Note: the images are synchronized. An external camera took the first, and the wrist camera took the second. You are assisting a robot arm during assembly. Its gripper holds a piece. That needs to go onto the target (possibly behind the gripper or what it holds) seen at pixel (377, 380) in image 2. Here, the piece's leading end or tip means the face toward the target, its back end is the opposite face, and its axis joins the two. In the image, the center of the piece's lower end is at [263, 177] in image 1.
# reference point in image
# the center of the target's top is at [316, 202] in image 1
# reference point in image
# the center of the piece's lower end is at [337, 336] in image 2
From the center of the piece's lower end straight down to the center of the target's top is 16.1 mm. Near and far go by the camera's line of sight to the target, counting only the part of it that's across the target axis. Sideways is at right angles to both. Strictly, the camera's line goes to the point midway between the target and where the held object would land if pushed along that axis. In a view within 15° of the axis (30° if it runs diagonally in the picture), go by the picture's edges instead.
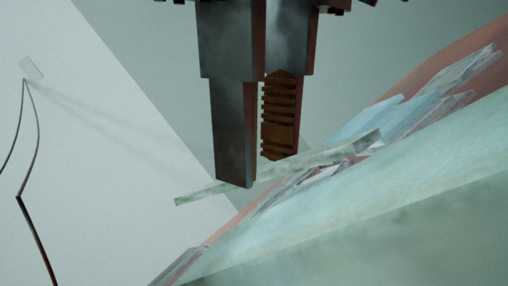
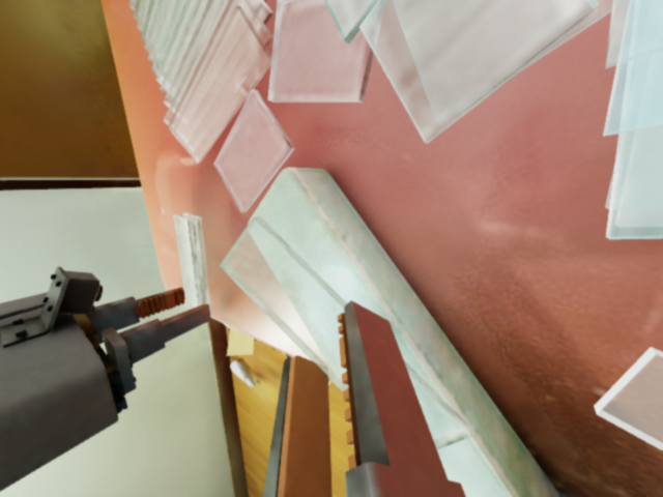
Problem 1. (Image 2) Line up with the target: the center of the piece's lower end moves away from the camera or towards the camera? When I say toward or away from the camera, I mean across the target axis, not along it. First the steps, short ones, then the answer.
Image 2: leading end at [337, 336], target at [377, 380]
Image 1: leading end at [263, 177], target at [316, 202]
Let g be the gap along the axis, d the offset away from image 2's camera, and s the offset to the right in image 2
s ≈ -20.9 mm
In image 2 it looks -1.6 mm out along the axis: 0.74 g + 0.67 d + 0.08 s = -1.6
In image 1 it looks 21.7 mm out along the axis: 0.97 g - 0.22 d - 0.11 s = 21.7
Solving: g = 16.0 mm, d = -17.6 mm
So: Away
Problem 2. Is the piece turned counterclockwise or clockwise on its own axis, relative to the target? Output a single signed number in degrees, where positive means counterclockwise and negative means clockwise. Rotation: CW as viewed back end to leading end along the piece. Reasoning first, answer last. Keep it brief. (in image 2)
Across its leading end, its midline runs from [241, 240] to [437, 438]
Matched to the target, that would run from [248, 231] to [426, 442]
So it's rolled about 6° counterclockwise
So: 6
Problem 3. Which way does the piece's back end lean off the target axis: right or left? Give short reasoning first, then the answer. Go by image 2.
Leading end at [337, 336]
10 mm back along its center line: [327, 355]
If it were straight, that would be at [319, 352]
The difference has a component of 8.6 px right
At about 3.25 px/mm, that's 8.6 / 3.25 = 2.6 mm
Its back end leans asin(2.6 / 10) = 15° that way, so its leading end points left
So: Right
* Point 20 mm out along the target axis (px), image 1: [280, 157]
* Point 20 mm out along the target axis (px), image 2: [351, 416]
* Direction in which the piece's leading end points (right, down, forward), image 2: [0.32, -0.27, 0.91]
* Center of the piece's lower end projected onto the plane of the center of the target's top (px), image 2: [360, 317]
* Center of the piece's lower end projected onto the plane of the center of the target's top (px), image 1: [286, 206]
